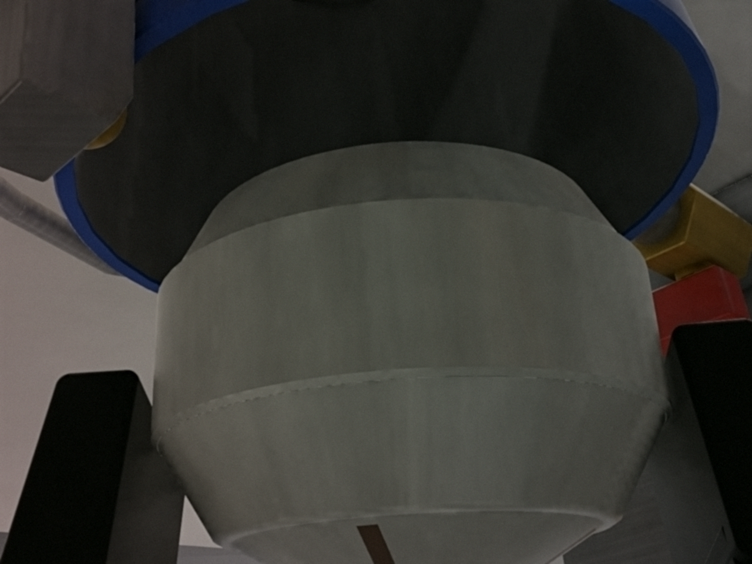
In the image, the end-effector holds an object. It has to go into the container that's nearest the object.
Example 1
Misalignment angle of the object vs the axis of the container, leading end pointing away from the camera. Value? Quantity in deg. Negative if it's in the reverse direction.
-4
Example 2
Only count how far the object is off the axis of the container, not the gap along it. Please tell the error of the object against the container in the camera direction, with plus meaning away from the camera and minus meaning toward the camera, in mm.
-2.7 mm
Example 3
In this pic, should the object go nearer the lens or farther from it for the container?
Farther
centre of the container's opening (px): [390, 196]
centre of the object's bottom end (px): [397, 232]
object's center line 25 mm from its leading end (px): [413, 491]
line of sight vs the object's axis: 65°
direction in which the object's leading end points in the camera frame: [-0.05, -0.93, 0.37]
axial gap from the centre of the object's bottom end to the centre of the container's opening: 5.8 mm
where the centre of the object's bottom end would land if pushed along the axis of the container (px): [390, 181]
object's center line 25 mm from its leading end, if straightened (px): [429, 485]
